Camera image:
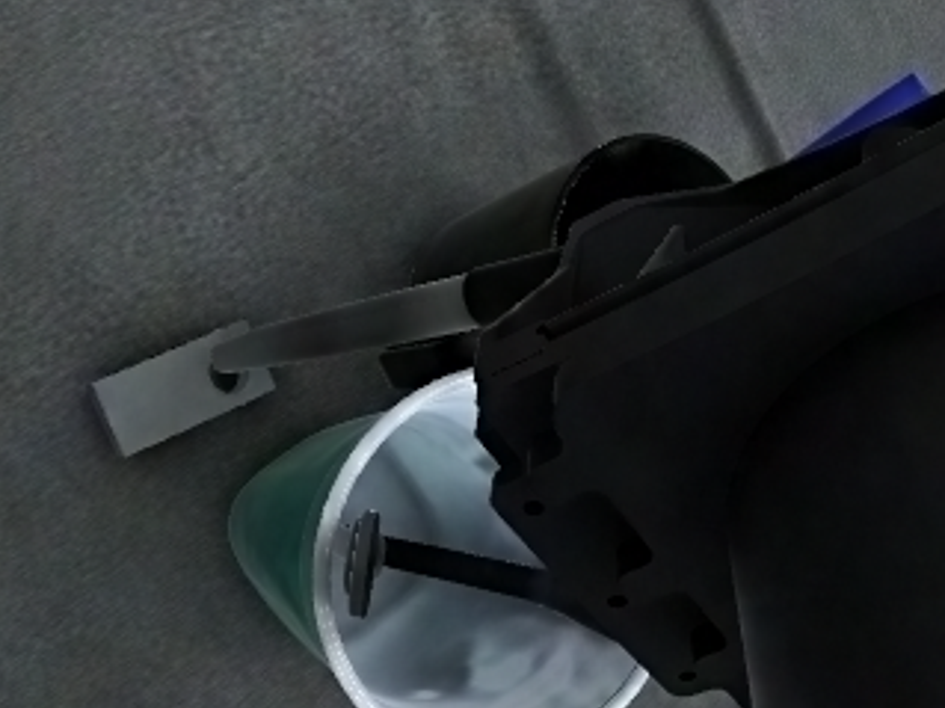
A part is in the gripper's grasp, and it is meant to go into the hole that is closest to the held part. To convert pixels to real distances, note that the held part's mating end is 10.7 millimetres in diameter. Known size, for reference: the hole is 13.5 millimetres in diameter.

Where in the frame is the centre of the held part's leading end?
(220, 358)
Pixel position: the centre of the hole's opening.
(229, 371)
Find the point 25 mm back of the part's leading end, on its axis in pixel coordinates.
(268, 345)
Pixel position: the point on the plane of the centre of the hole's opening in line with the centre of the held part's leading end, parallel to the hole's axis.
(213, 360)
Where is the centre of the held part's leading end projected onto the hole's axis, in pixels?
(237, 370)
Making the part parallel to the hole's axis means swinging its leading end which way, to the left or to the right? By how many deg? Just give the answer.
19° right
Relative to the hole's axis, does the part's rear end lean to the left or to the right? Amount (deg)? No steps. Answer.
19° right
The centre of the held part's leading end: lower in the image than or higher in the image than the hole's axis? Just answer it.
Higher
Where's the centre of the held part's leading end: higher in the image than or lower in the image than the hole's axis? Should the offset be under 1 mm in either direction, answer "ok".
Higher
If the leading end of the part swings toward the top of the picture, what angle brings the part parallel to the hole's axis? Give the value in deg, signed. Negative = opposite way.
7
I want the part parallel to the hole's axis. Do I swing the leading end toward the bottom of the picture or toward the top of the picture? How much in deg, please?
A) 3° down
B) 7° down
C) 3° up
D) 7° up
D
